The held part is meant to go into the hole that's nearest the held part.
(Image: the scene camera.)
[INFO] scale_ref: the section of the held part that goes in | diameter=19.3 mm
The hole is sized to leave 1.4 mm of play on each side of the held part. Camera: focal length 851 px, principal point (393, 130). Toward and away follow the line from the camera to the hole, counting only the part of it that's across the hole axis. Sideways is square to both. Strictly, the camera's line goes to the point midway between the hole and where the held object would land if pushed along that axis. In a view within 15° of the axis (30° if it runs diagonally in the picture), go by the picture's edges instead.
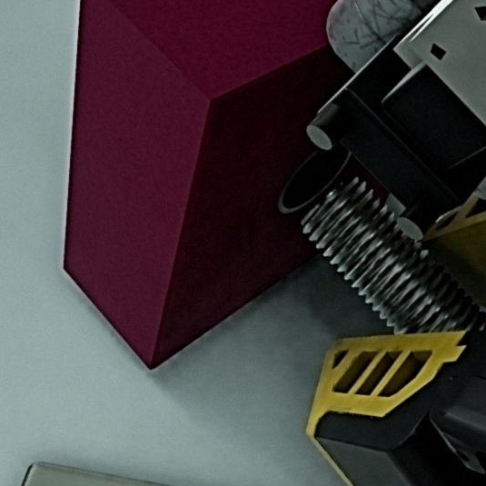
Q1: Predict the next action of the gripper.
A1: Swing the held part's tail end 3 degrees toward the top of the picture and 14 degrees toward the viewer, pivoting on its leading end. Move the held part 2.3 mm toward the top of the picture and 1.2 mm toward the viewer. Then slide it straight in.
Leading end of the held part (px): (326, 197)
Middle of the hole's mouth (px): (316, 174)
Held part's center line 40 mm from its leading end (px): (439, 321)
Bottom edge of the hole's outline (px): (284, 207)
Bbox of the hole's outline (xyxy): [282, 140, 349, 208]
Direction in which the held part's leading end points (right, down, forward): [-0.68, -0.73, 0.06]
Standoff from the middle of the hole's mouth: 5.5 mm
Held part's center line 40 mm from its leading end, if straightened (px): (447, 314)
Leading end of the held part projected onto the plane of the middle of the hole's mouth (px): (311, 182)
